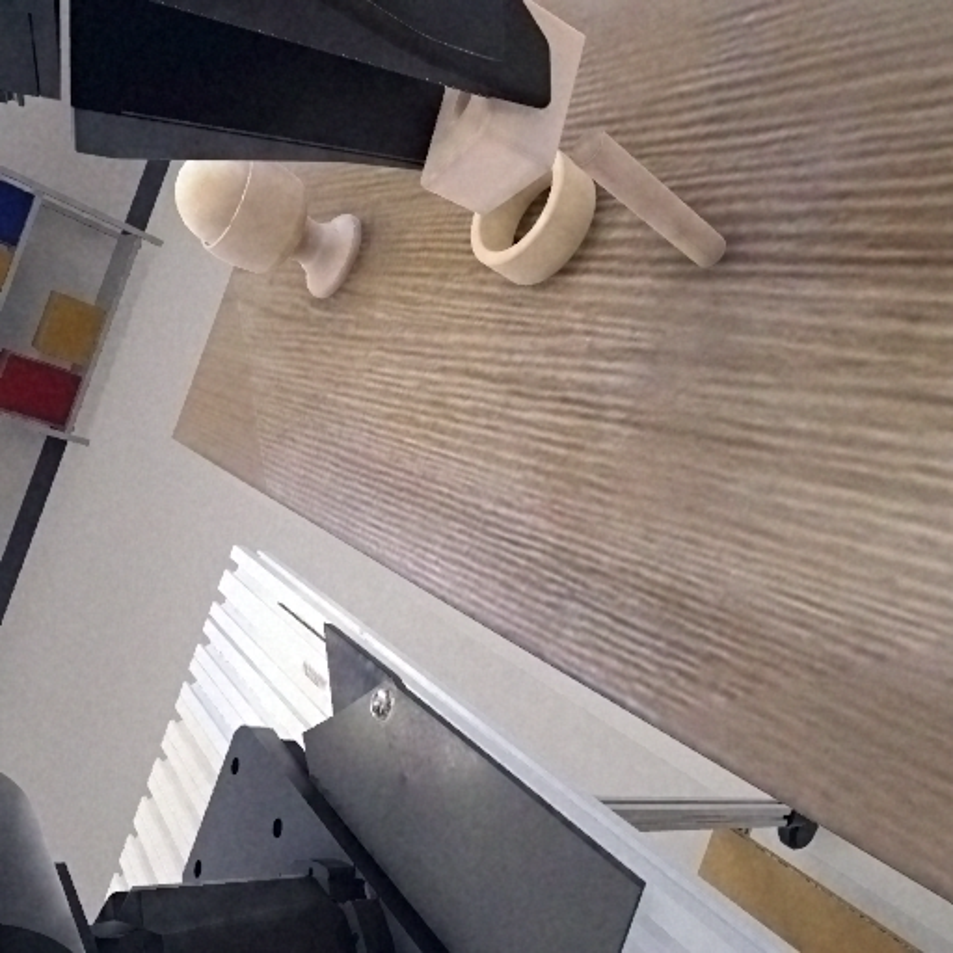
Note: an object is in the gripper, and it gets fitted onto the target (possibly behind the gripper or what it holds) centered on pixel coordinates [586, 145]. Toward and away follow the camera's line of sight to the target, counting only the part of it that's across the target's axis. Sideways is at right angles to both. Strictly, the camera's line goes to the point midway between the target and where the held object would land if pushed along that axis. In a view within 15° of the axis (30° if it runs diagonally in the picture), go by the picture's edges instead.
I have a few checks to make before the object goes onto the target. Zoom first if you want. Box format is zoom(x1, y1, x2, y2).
zoom(390, 0, 660, 270)
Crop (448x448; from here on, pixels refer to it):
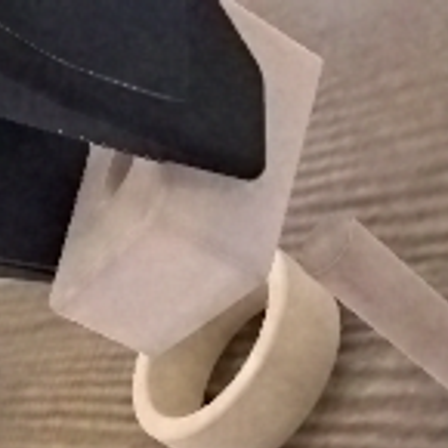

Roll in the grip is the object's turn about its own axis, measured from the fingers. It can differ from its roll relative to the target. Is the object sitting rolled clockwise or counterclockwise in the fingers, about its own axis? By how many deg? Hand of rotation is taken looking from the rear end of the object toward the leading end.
Clockwise, 1°

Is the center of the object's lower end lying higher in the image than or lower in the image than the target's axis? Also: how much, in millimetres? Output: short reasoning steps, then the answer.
Leading end at (231, 221), target at (325, 241)
Gap along the axis ≈ 13.4 mm
Pushed straight on, it lands at (302, 278)
Its miss has a component of 42.9 px down in the image
Scale that way ≈ 8.34 px/mm
Offset = 42.9 / 8.34 = 5.1 mm
=> Lower, 5.1 mm

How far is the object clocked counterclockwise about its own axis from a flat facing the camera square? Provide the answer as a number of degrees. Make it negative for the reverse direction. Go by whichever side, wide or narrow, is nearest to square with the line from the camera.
35

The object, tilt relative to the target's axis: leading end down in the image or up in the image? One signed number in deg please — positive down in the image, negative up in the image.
-9

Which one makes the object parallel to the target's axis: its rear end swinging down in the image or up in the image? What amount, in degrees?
Up, 9°

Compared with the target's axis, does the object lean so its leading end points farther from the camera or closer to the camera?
Closer

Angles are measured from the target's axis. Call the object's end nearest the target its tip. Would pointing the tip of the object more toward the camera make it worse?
Yes
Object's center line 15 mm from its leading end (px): (126, 162)
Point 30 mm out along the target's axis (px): (156, 99)
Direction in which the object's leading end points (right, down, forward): [0.86, 0.28, 0.42]
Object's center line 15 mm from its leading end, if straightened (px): (142, 150)
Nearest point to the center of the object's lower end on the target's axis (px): (254, 182)
